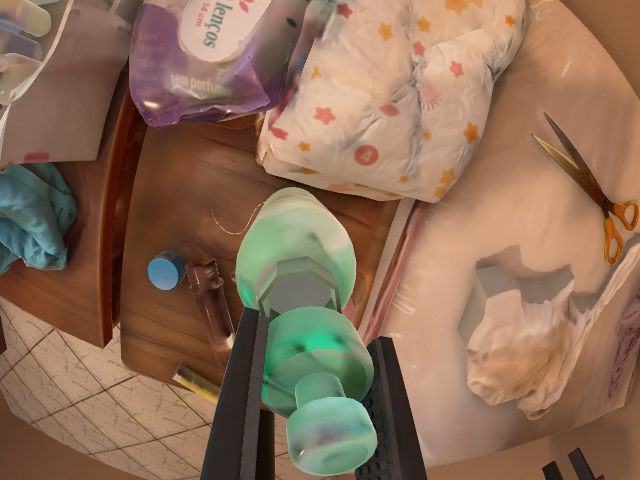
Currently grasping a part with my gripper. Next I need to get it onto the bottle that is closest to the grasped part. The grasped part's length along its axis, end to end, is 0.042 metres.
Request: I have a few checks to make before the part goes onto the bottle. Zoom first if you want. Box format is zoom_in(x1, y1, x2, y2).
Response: zoom_in(110, 130, 460, 480)
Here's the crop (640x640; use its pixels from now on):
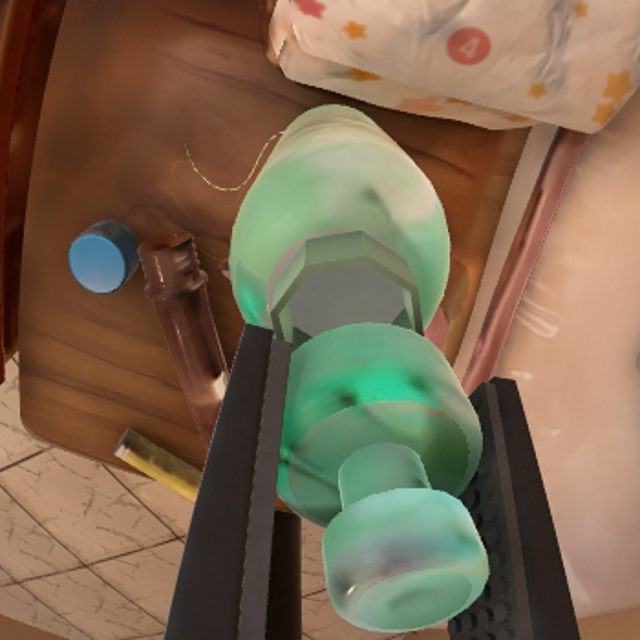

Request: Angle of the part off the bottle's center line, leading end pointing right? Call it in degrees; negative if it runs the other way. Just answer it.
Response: -3

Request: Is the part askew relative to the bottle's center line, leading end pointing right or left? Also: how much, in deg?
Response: 3° left

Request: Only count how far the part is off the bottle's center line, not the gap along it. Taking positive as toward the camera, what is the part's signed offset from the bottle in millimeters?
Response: -12.5 mm

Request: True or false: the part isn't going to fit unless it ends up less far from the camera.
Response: True

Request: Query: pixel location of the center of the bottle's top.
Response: (348, 327)

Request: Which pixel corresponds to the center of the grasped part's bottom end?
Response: (363, 404)

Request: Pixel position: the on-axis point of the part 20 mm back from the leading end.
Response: (382, 480)

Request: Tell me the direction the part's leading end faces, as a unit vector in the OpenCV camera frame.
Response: [-0.17, -0.24, 0.95]

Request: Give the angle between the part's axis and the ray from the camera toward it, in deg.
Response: 37

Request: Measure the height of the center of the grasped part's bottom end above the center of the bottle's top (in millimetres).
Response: 6.2

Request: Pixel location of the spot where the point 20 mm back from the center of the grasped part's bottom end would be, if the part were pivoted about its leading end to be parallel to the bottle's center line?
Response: (374, 481)

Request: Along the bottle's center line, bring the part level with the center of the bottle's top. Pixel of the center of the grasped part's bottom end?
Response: (360, 385)

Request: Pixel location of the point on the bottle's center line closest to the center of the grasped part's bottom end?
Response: (350, 345)
